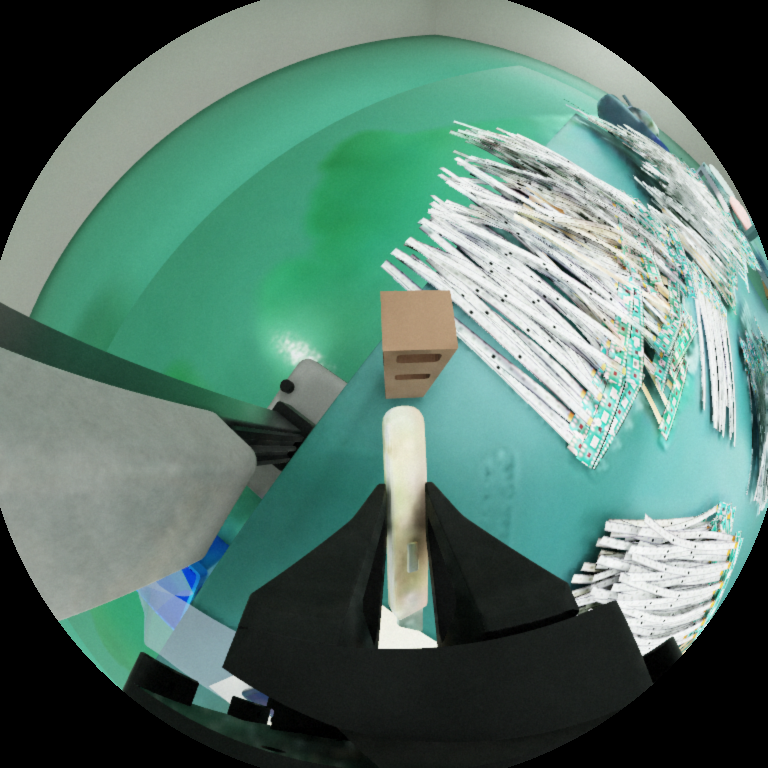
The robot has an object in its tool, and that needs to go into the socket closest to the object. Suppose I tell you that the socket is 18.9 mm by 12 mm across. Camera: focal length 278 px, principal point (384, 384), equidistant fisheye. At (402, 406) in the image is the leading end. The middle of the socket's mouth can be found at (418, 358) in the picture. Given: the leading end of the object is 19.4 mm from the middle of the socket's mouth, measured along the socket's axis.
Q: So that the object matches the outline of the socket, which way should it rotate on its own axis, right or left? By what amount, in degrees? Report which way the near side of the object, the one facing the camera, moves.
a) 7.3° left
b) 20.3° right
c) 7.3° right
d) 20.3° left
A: d
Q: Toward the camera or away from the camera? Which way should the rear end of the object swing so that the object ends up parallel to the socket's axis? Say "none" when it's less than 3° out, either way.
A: none
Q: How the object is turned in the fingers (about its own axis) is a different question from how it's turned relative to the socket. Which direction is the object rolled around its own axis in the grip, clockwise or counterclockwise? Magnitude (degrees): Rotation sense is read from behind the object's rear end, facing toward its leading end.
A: Clockwise, 22.9°
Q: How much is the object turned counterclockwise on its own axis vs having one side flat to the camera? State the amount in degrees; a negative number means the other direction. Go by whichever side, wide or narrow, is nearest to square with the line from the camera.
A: -23.5
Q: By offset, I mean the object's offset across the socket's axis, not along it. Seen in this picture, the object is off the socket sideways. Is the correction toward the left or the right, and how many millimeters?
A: Toward the right, 8 mm
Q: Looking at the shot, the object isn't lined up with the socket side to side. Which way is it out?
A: Left
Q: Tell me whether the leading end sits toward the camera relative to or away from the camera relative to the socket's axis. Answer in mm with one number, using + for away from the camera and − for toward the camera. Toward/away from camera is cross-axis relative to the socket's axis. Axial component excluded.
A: +3
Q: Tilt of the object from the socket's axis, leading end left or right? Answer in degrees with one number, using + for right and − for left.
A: +0.3
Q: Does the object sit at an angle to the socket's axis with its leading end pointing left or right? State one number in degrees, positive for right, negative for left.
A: +0.3
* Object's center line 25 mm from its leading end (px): (404, 466)
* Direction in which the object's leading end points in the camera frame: [-0.03, -0.98, 0.21]
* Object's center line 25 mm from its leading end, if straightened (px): (405, 466)
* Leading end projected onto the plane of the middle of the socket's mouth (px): (400, 362)
